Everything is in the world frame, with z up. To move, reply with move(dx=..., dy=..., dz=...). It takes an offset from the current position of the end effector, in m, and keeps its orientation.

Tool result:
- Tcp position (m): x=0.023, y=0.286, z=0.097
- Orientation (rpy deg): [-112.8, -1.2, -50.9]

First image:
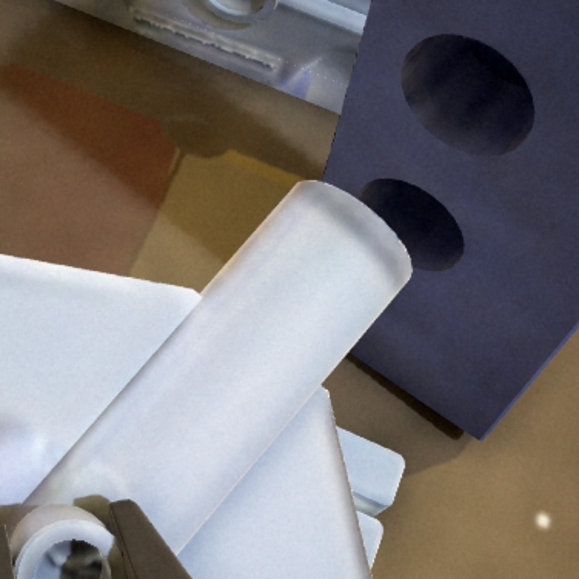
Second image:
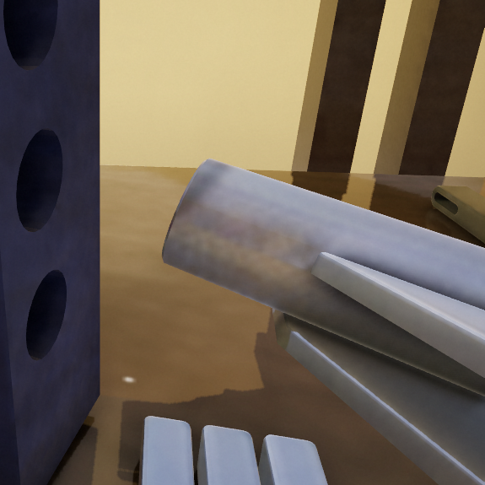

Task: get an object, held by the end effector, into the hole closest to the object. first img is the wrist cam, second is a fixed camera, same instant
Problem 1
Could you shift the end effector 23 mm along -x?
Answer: move(dx=-0.023, dy=0.000, dz=0.000)
